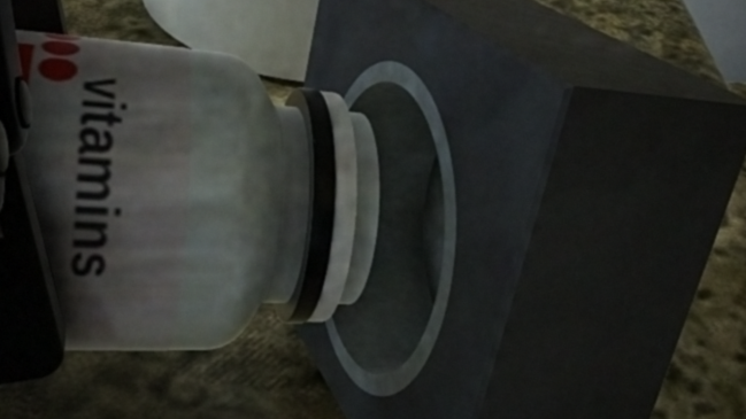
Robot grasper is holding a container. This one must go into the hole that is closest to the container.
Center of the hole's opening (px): (374, 227)
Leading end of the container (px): (351, 208)
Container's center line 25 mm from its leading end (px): (208, 200)
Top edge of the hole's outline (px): (378, 82)
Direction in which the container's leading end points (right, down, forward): [0.94, 0.06, 0.33]
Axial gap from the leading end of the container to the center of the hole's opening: 4.6 mm
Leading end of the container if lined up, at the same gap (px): (351, 226)
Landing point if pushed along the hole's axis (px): (374, 209)

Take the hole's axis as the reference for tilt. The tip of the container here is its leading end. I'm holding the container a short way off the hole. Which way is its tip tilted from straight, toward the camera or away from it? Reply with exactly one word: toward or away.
toward

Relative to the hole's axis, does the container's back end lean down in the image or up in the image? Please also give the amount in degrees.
Up, 1°

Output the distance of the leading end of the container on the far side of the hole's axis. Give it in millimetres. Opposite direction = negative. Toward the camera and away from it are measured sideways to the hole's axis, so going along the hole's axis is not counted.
0.0
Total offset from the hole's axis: 3.3 mm
